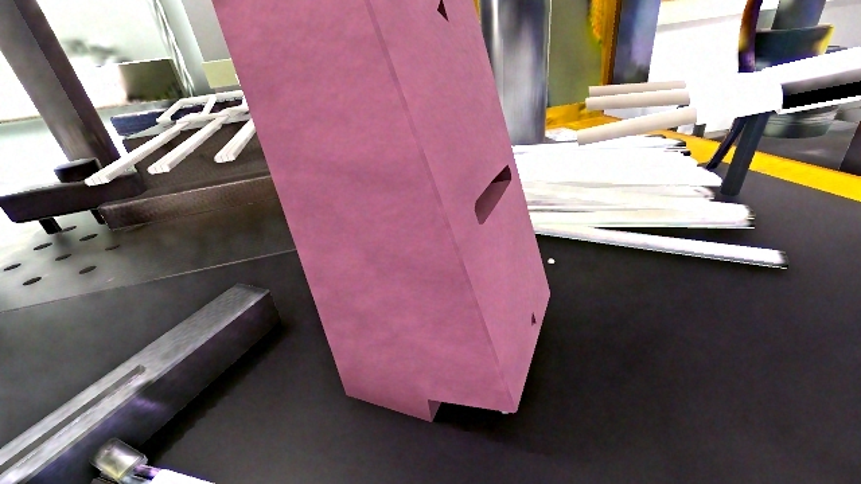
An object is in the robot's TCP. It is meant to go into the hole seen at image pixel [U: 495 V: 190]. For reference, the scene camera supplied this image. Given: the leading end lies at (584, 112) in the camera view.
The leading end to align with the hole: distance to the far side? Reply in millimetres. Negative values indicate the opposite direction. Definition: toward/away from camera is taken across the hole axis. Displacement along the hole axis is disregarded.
13.0
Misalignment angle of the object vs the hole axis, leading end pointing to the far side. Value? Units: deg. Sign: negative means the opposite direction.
-1
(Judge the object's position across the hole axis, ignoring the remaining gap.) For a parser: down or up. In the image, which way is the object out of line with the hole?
up
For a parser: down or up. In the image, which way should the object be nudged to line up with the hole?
down
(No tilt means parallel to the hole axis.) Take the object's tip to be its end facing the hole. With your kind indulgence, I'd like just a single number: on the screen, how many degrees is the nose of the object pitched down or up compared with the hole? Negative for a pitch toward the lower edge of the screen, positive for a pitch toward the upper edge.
+2°
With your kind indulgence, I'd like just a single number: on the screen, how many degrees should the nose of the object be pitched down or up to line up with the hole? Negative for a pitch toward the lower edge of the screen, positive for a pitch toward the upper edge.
-2°
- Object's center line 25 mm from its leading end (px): (811, 59)
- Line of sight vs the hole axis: 69°
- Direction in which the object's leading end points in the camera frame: [-0.85, 0.07, 0.52]
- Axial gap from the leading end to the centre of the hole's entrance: 21.3 mm
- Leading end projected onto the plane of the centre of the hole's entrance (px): (461, 145)
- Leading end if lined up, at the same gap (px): (602, 171)
